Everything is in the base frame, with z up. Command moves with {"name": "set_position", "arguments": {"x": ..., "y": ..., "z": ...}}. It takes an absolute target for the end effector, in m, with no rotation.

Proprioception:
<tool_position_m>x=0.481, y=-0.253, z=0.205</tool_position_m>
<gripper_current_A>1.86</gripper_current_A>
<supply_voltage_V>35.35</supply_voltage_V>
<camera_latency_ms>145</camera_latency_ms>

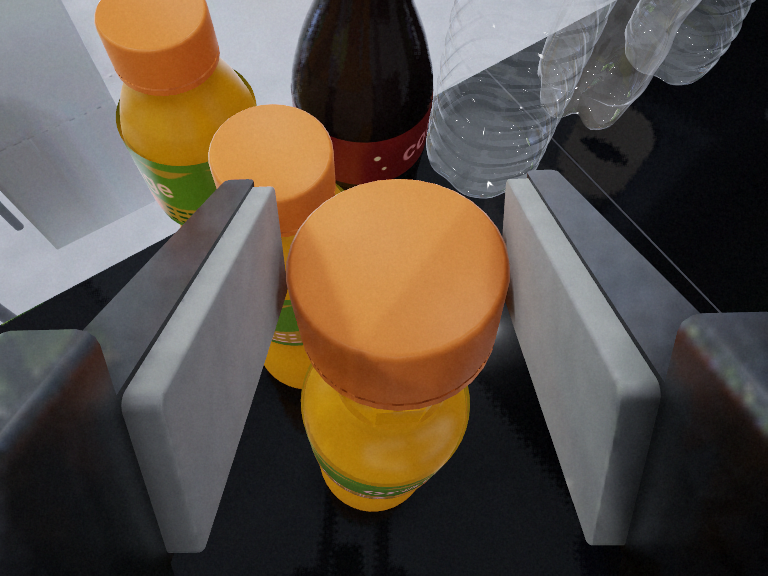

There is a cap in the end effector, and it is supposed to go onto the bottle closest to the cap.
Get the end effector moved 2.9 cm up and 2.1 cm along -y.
{"name": "set_position", "arguments": {"x": 0.481, "y": -0.274, "z": 0.234}}
